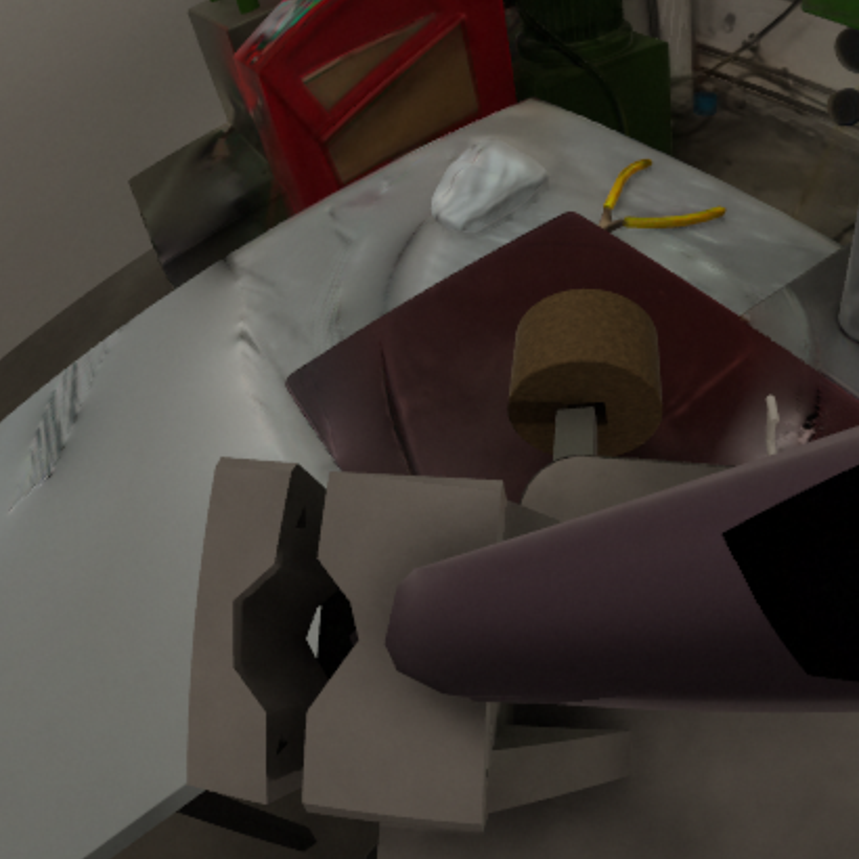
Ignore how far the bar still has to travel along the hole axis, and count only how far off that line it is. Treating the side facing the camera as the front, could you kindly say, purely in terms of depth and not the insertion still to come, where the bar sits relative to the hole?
In front of it
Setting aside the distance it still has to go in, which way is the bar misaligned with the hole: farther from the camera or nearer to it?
Nearer
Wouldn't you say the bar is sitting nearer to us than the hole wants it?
Yes
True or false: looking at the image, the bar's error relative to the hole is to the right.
False
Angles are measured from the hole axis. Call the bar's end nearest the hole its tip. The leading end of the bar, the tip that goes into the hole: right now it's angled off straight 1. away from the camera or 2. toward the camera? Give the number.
1
